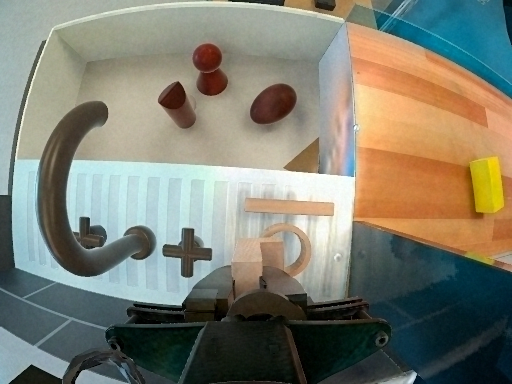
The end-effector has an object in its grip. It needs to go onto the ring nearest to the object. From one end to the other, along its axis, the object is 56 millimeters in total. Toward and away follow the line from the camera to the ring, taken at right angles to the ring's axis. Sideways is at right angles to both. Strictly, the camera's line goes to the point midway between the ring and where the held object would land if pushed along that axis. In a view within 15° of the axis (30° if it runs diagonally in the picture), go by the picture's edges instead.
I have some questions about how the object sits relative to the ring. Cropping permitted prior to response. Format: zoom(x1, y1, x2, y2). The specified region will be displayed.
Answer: zoom(200, 150, 400, 350)
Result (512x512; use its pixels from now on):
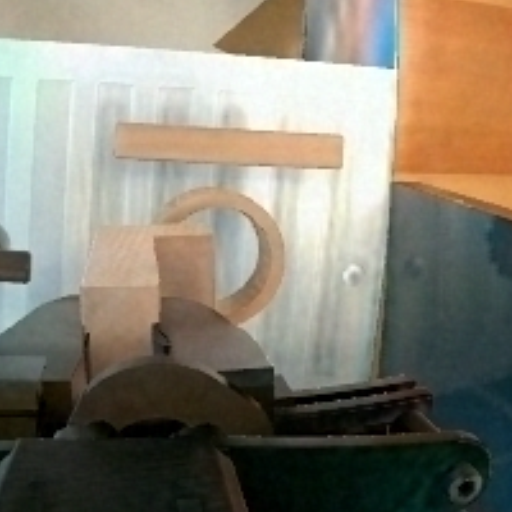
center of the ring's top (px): (217, 262)
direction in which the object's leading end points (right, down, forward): [-0.02, -0.01, 1.00]
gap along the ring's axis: 2.1 mm
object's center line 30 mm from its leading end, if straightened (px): (166, 306)
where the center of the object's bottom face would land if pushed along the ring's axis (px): (153, 272)
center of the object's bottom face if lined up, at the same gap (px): (218, 264)
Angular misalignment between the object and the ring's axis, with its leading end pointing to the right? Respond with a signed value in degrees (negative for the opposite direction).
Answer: 4
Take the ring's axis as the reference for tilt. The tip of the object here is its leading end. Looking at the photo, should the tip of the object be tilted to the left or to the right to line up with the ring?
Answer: To the left.
